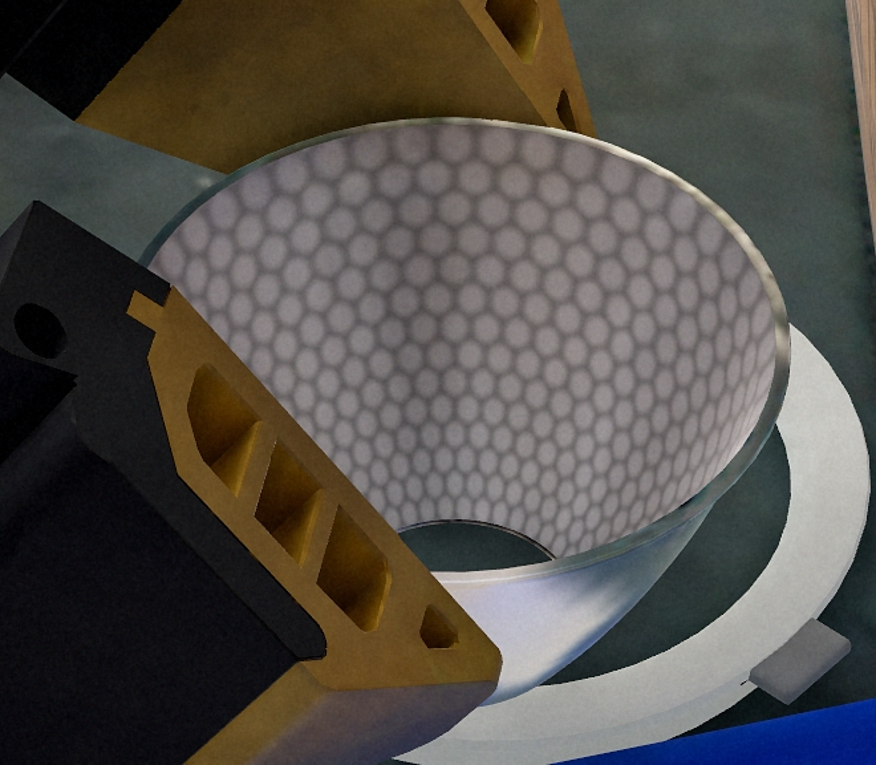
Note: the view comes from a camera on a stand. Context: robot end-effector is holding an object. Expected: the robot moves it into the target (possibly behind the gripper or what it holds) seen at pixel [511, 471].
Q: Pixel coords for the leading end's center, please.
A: [453, 610]

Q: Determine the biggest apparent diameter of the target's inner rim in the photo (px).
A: 577 px

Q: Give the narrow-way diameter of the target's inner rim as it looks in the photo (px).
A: 405 px

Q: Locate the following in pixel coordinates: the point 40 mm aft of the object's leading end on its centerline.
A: [451, 368]

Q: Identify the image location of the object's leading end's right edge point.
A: [592, 604]

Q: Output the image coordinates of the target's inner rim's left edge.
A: [222, 493]

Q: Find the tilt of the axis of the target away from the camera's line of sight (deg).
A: 45.4°

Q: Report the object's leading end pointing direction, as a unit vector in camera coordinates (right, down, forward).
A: [-0.01, 0.72, 0.69]

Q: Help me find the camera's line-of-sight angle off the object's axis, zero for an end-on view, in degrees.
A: 42.6°

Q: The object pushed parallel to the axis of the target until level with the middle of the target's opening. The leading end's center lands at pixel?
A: [456, 638]

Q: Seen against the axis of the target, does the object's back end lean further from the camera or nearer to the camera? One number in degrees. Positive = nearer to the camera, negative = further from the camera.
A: 0.8

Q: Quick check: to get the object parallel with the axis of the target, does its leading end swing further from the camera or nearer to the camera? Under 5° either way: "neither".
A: neither

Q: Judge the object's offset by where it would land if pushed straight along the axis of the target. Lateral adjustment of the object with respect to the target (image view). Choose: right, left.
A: Right

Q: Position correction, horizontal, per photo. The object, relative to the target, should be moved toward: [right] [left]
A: Right

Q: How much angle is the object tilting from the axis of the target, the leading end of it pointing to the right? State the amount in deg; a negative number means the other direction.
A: -3.0

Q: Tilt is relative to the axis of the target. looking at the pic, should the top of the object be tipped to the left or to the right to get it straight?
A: left

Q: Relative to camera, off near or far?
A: Near

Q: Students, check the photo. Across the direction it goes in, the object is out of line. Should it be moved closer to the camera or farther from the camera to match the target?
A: Farther
